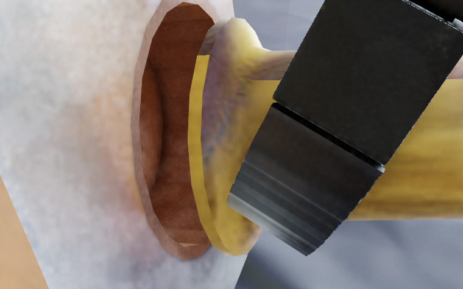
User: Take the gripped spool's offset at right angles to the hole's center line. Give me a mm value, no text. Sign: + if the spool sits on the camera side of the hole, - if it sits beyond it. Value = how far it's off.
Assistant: -7.5
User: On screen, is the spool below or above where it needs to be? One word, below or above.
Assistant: below
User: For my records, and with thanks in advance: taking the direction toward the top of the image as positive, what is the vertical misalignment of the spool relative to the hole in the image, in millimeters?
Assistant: -4.1 mm
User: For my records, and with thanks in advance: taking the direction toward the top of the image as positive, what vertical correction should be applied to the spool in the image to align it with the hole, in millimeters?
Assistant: +4.1 mm
